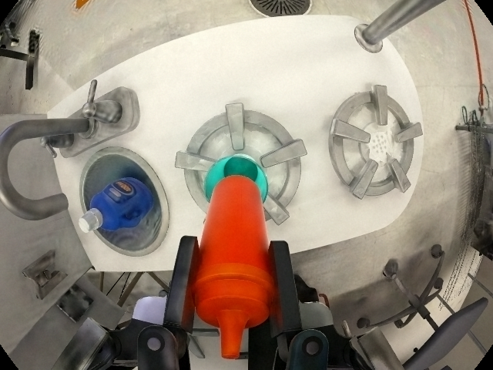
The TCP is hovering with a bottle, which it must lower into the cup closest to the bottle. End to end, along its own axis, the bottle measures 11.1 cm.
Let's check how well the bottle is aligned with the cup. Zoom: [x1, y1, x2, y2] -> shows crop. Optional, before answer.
[120, 100, 380, 360]
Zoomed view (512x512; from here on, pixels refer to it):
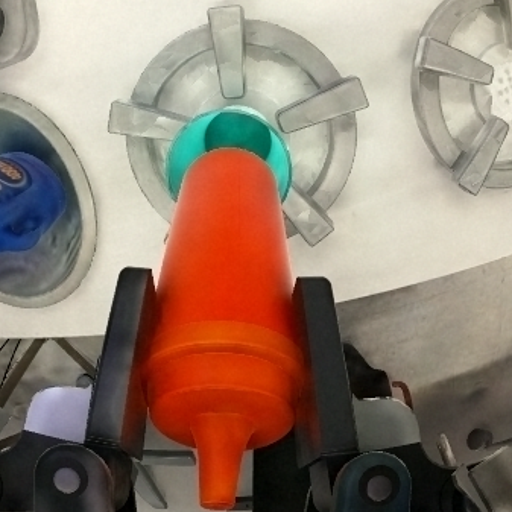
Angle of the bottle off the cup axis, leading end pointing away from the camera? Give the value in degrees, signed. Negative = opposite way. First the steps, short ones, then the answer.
If it were straight, the bottle would be seen about 18° from end-on
It's seen about 29° from end-on
Its back end leans 29 - 18 = 11° away from the camera, so its leading end points towards the camera
So: -11
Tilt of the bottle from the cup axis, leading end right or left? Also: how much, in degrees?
6 degrees left
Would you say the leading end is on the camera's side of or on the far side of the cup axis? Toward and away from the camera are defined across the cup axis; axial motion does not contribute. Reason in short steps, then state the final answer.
Leading end at [229, 190], cup at [228, 173]
Gap along the axis ≈ 4.0 mm
Pushed straight in, it lands at [230, 187]
Its miss has a component of 13.1 px away from the camera
Scale that way ≈ 2.52 px/mm
Offset = 13.1 / 2.52 = 5.2 mm
So: Far side
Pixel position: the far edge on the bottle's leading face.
[218, 228]
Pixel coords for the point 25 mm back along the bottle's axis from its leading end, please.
[228, 228]
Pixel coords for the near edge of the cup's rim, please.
[243, 114]
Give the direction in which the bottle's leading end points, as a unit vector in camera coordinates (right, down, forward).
[-0.02, -0.44, 0.90]
